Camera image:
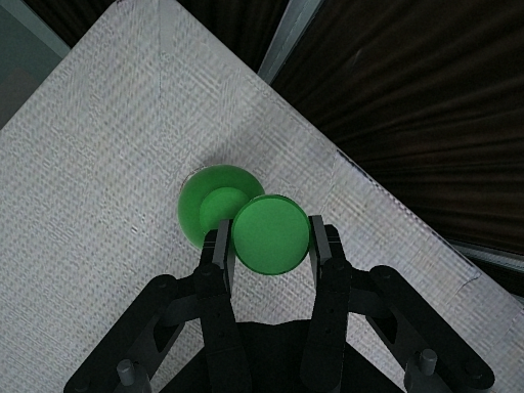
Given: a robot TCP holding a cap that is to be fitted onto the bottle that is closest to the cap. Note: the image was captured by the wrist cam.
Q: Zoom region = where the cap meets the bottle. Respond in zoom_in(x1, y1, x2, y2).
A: zoom_in(170, 130, 360, 320)
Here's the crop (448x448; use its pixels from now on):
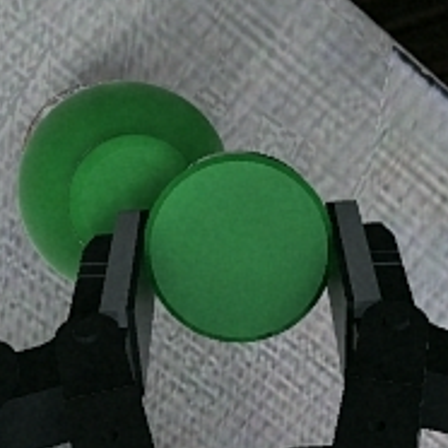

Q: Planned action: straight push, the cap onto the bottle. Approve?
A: Not yet. Tilt the cap's tail end 9° right, pivoting on its leading end. Shift the cap 22.0 mm left and 6.6 mm up in the image. Then push it straight on.
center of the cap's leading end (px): (238, 238)
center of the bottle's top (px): (135, 201)
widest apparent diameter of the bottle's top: 134 px
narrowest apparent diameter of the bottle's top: 130 px
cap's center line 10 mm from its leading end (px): (238, 244)
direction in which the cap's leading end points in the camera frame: [0.02, -0.05, 1.00]
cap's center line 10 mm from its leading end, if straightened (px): (246, 243)
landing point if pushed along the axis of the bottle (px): (222, 226)
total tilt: 10°
